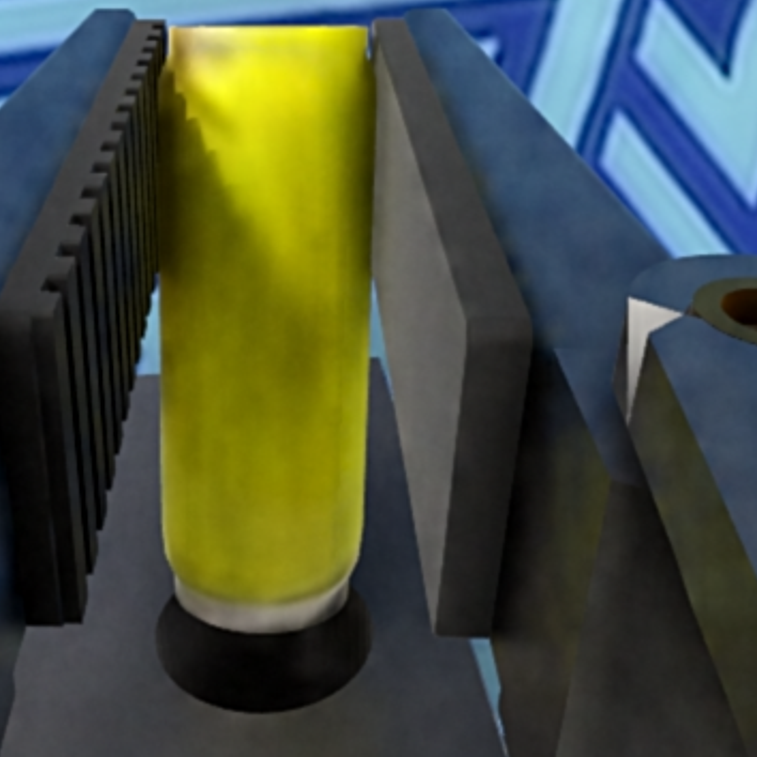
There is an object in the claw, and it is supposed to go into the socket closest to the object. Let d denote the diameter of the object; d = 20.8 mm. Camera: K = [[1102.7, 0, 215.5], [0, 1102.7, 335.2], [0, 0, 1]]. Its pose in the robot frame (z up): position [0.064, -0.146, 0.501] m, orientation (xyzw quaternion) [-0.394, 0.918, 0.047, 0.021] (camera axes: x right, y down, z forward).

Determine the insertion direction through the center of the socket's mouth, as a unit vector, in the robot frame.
[-0.68, 0.60, -0.42]

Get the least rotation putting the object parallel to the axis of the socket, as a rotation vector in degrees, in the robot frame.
[-10, -9, 3]

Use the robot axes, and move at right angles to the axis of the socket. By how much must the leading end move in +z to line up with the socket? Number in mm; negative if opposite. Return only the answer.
+0.2

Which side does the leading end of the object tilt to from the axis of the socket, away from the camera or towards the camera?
Towards

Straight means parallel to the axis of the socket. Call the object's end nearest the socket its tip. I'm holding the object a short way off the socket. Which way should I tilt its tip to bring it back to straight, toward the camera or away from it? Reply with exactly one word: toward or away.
away

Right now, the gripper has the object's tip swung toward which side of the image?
Left

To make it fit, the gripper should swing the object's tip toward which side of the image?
Right

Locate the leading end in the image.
(261, 587)

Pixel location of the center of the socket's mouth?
(263, 628)

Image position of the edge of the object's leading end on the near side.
(265, 633)

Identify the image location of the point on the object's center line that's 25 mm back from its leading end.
(263, 362)

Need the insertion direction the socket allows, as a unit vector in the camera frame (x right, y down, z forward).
[0.07, 0.88, 0.48]

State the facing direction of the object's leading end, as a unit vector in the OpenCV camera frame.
[0.00, 0.96, 0.27]

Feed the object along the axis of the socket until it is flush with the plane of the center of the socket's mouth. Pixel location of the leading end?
(263, 626)

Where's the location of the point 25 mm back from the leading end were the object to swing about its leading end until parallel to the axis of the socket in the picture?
(247, 385)
